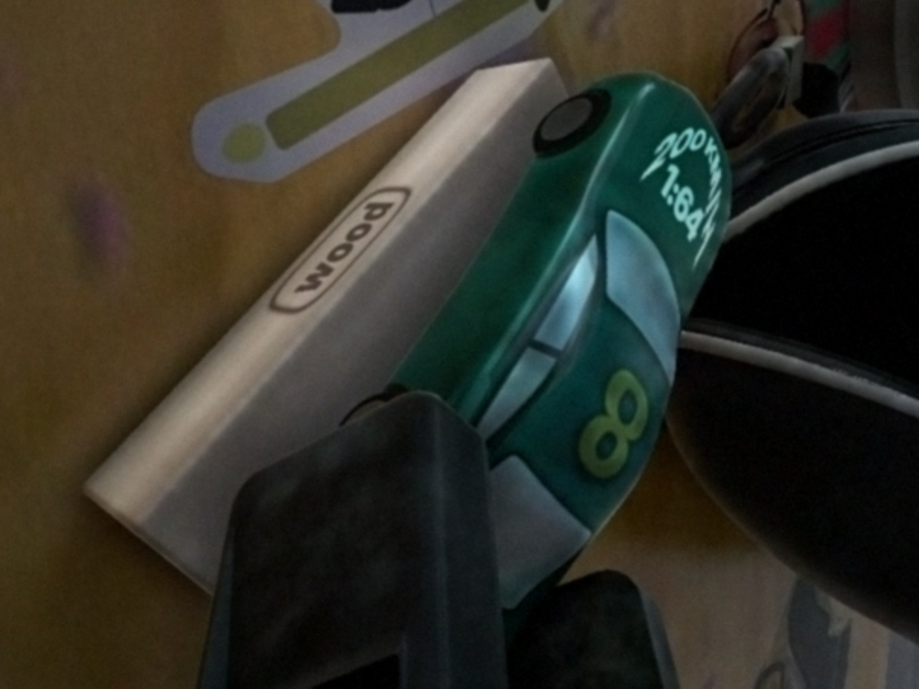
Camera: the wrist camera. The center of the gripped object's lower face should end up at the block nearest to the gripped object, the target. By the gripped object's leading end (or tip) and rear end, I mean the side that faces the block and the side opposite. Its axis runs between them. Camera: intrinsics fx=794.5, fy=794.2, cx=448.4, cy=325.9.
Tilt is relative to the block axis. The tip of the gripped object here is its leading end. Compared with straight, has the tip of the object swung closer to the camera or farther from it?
farther
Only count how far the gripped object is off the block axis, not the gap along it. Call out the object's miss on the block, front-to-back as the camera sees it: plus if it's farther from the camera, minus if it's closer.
+5.5 mm
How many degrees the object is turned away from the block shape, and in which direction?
6° counterclockwise
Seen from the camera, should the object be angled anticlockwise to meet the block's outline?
No
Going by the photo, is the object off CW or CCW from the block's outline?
It's off 6° CCW.
